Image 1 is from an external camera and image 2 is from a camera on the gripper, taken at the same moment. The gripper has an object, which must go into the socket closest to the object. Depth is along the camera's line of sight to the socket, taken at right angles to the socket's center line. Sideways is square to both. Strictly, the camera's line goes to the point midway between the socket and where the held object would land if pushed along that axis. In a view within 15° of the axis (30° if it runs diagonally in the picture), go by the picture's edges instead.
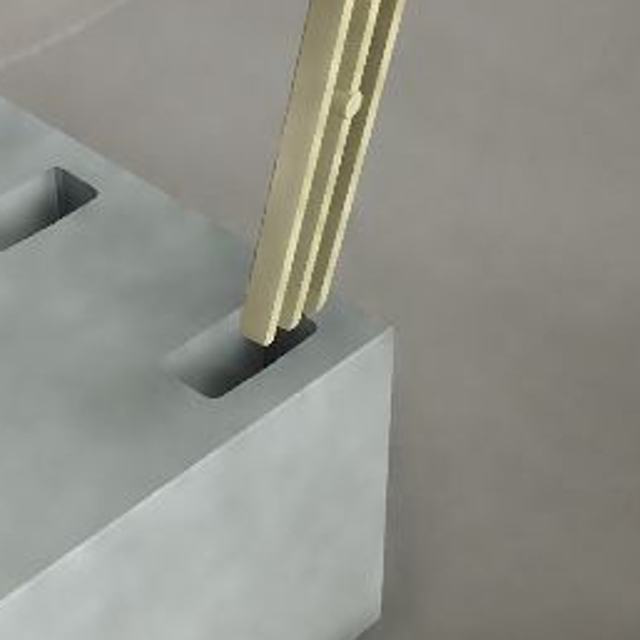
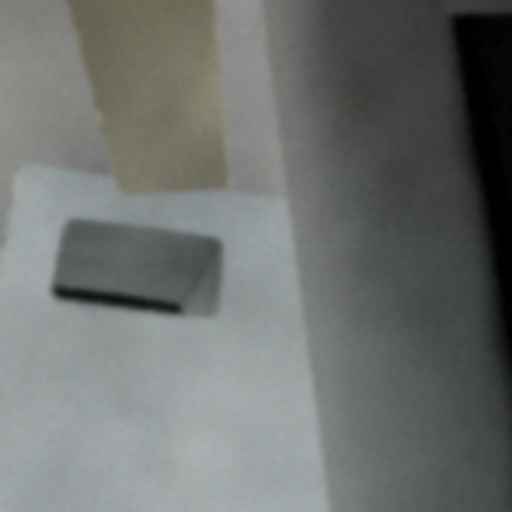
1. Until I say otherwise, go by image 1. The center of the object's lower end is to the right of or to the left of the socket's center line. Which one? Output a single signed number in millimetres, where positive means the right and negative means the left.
4

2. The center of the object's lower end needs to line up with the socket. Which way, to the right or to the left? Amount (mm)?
4 mm left

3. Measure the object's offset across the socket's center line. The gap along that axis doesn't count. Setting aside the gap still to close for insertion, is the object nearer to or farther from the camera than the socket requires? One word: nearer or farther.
nearer

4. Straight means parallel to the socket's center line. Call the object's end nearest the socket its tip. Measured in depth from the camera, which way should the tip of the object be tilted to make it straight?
Away from the camera

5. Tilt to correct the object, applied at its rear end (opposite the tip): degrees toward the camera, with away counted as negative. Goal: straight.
5°

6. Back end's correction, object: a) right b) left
b

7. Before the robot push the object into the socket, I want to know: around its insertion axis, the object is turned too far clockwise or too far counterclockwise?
Too far counterclockwise
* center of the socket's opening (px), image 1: (240, 345)
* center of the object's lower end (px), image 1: (281, 322)
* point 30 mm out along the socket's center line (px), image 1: (232, 68)
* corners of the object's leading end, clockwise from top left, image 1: (234, 334), (297, 293), (325, 309), (263, 351)
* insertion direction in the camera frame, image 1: [0.07, 0.77, 0.63]
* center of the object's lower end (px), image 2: (174, 176)
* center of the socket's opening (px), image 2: (139, 267)
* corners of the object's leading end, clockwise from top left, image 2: (117, 163), (230, 155), (232, 188), (118, 195)
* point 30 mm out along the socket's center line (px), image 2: (185, 169)
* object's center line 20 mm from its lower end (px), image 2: (156, 74)
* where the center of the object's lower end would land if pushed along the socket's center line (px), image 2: (163, 200)
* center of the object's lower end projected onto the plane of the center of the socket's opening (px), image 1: (281, 386)

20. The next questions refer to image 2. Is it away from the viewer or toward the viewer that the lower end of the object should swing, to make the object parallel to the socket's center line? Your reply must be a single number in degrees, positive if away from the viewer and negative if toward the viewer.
1

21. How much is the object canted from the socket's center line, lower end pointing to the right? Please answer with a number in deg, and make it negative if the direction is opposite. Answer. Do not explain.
13

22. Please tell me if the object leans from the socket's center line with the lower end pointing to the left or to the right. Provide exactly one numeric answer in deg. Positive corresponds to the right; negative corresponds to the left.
13

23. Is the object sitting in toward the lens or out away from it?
out
